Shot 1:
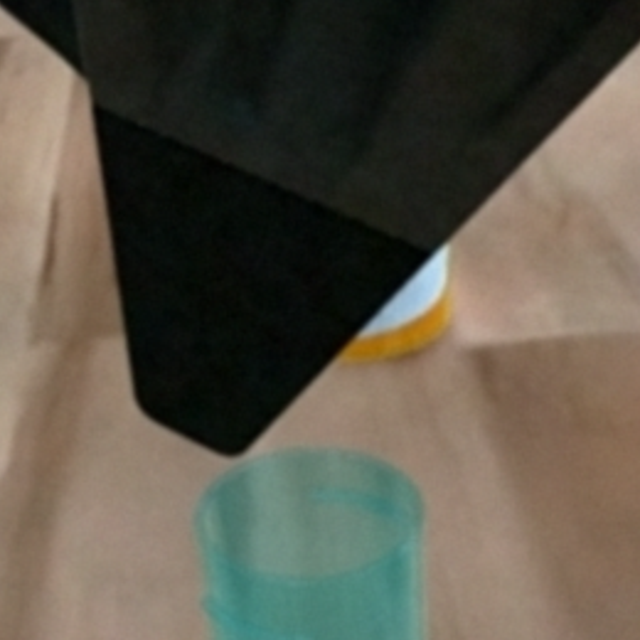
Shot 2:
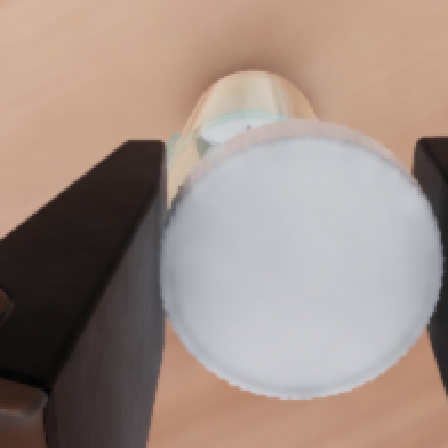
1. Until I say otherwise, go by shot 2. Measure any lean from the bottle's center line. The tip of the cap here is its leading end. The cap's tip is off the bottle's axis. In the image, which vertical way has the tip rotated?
Up
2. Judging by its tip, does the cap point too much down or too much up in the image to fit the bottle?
up
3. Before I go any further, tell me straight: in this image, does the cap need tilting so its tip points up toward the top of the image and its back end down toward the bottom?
No
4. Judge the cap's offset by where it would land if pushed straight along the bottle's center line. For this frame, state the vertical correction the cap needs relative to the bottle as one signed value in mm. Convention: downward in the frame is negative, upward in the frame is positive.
-0.7 mm
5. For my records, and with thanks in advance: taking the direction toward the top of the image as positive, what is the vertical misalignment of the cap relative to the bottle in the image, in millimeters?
+0.7 mm
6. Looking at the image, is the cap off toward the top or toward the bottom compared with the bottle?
It's off toward the top of the image.
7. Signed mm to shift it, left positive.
4.5 mm
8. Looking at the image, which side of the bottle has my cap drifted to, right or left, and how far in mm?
Right, 4.5 mm
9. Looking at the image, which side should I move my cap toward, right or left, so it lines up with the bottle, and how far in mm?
Left, 4.5 mm
